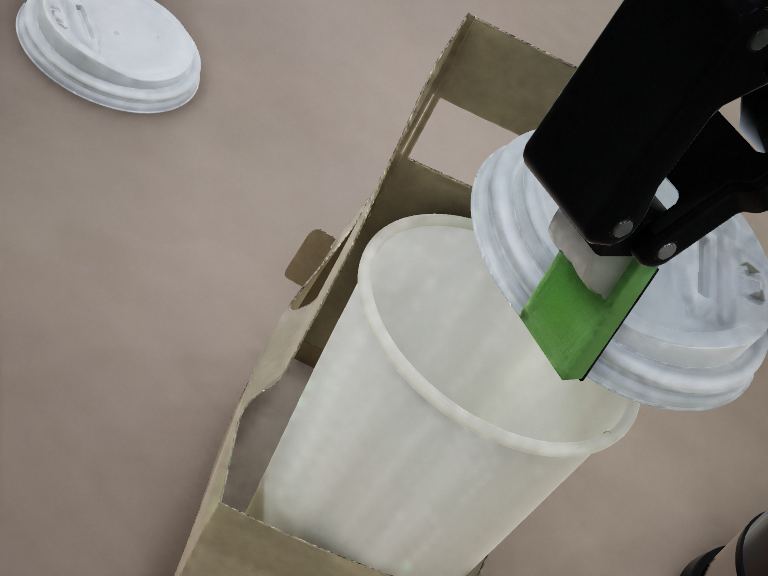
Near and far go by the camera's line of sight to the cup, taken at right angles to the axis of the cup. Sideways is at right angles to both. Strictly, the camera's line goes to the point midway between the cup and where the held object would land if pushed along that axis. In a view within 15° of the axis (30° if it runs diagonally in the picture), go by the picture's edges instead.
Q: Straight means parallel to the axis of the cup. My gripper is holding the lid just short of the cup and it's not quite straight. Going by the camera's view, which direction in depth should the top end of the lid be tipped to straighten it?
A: Away from the camera
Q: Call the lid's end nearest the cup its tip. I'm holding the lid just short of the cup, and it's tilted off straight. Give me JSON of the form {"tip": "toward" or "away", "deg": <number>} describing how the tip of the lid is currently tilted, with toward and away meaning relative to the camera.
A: {"tip": "away", "deg": 2.5}
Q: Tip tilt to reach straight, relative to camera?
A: 2.5° toward the camera.
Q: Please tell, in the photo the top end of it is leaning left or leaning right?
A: right
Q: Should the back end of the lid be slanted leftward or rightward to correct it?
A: It should be slanted leftward.
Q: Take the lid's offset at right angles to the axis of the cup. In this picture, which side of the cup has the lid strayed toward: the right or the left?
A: It has strayed toward the right.
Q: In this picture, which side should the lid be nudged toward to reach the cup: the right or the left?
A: It should be nudged toward the left.
